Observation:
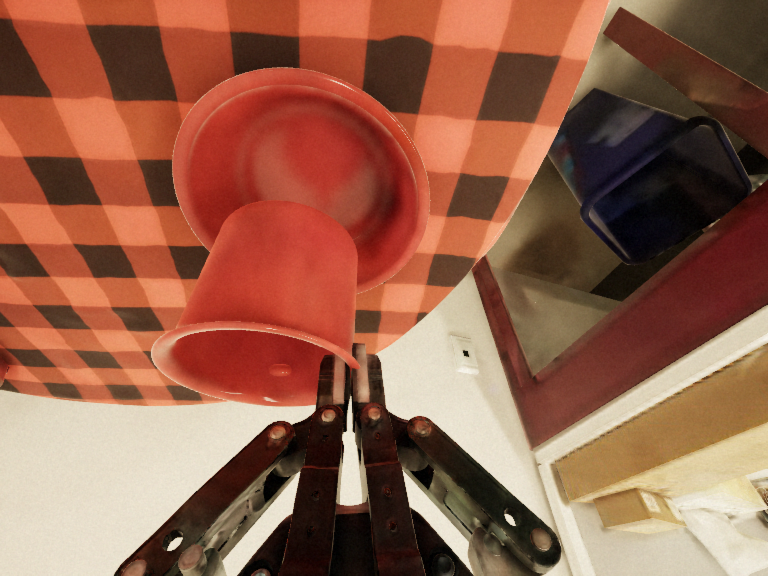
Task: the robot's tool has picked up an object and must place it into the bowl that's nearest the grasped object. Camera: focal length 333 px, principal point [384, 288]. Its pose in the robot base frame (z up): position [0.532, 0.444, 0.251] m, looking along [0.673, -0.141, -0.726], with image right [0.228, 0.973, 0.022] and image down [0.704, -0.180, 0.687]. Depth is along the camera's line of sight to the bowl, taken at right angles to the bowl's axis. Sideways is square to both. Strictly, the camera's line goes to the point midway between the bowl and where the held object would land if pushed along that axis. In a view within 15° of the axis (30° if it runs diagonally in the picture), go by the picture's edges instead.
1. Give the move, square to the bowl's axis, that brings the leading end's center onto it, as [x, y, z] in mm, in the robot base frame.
[-5.6, 7.1, 0.0]
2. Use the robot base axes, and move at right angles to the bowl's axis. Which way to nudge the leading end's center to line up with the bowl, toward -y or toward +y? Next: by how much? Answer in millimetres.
+y, 7.1 mm
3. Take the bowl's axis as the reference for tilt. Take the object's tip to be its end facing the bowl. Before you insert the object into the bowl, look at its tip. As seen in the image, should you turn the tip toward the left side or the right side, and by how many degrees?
The right side, 2 degrees
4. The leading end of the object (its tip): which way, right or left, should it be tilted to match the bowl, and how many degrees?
Right, 2°
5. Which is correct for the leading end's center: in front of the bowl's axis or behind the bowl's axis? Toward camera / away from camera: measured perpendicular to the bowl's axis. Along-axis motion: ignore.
behind
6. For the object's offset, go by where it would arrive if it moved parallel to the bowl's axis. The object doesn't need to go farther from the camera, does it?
No, it doesn't.
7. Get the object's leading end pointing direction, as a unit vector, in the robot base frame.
[-0.16, 0.06, -0.99]
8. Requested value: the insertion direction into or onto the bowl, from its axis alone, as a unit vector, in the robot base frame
[0.00, 0.00, -1.00]
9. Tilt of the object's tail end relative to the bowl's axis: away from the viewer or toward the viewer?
away
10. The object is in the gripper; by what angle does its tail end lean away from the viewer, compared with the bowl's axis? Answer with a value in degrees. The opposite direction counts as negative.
9
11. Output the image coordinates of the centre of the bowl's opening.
[306, 213]
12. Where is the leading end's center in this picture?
[292, 250]
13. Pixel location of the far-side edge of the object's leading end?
[281, 286]
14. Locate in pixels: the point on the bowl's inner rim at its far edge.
[284, 291]
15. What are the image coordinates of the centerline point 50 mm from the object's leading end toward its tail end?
[276, 320]
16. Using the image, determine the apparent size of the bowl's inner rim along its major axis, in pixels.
249 px
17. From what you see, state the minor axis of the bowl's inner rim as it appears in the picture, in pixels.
204 px
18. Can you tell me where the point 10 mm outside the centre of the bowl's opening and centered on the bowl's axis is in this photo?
[304, 221]
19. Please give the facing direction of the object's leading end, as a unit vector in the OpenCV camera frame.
[0.00, -0.80, 0.60]
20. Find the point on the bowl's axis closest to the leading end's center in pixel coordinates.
[299, 240]
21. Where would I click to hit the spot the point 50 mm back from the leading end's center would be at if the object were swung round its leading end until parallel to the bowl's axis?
[274, 310]
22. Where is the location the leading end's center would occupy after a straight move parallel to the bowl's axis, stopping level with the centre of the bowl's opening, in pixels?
[300, 223]
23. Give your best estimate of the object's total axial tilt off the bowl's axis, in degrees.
10°
